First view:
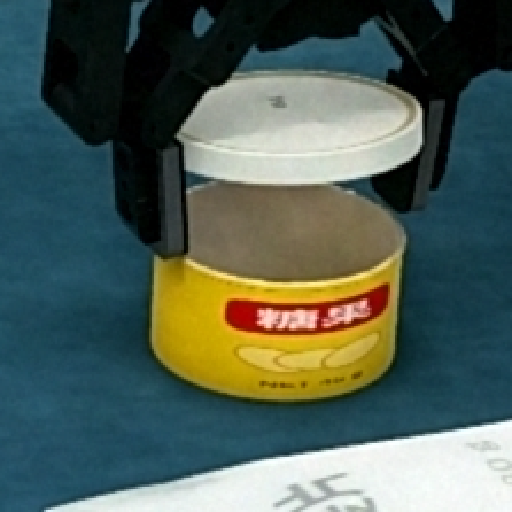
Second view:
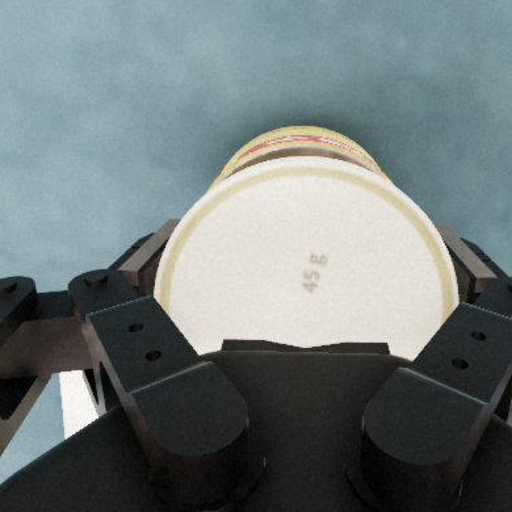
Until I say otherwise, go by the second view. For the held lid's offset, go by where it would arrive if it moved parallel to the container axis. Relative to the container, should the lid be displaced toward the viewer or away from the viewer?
Toward the viewer

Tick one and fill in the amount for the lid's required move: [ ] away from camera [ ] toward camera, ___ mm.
Toward camera, 1 mm

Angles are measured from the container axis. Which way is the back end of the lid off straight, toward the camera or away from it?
Toward the camera, by 7°.
